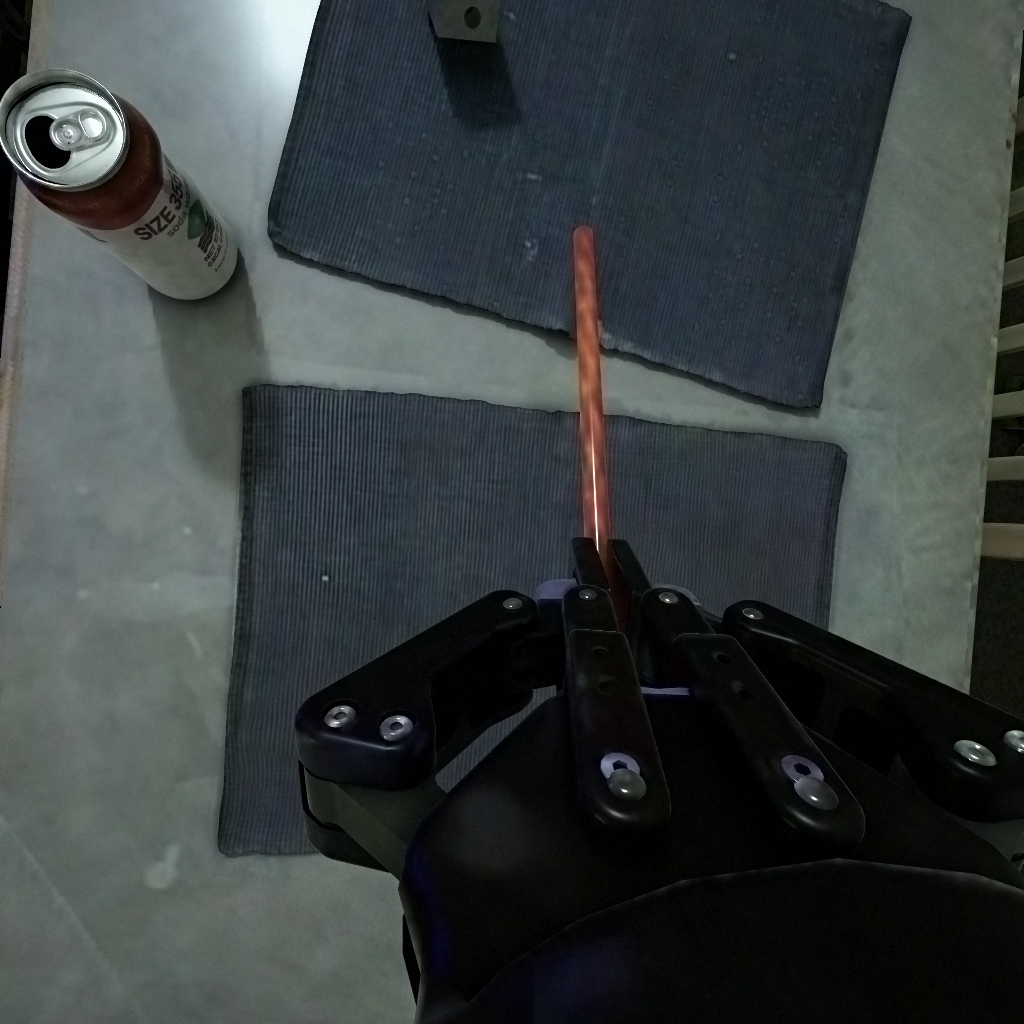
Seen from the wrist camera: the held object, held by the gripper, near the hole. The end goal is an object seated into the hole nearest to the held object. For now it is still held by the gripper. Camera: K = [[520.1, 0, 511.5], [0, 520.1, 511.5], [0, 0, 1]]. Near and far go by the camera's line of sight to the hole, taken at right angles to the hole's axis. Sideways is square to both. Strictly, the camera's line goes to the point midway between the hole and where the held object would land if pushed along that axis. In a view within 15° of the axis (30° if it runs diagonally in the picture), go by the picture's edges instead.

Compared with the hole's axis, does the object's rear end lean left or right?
left

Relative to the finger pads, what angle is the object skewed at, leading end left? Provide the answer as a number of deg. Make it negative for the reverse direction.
1

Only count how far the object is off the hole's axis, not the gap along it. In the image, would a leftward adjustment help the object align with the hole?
Yes
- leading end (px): (583, 233)
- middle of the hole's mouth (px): (472, 17)
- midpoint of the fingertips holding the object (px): (597, 564)
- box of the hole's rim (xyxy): [464, 6, 480, 28]
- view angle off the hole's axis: 22°
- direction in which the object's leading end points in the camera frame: [0.03, -0.91, 0.42]
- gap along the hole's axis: 228.3 mm
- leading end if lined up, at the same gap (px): (569, 243)
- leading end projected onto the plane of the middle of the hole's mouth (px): (481, 9)
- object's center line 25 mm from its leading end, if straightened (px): (599, 270)
